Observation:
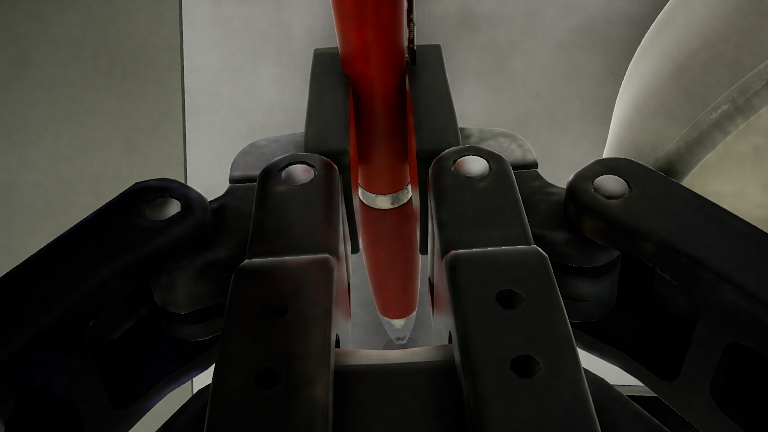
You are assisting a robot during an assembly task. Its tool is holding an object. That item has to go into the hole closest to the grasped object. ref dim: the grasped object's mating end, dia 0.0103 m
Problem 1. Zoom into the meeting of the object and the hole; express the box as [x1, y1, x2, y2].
[320, 190, 510, 380]
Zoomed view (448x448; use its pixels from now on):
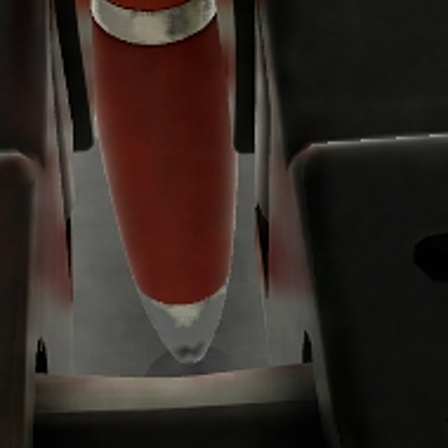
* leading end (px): (189, 353)
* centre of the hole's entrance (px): (193, 391)
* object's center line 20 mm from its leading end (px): (177, 233)
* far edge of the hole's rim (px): (187, 344)
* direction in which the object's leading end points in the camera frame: [0.07, 0.72, 0.69]
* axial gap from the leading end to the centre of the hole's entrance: 8 mm
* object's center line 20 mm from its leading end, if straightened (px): (175, 250)
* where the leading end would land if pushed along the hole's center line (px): (193, 388)
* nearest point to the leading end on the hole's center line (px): (189, 356)

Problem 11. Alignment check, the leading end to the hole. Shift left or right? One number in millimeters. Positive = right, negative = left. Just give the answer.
0

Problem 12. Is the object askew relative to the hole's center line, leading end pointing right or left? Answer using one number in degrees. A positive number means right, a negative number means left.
-1.2

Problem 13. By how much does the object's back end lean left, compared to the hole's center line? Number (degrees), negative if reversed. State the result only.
-1.2

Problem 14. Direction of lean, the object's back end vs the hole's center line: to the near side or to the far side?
far side

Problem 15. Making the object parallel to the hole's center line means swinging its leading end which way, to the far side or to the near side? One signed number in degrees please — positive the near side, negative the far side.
-6.0
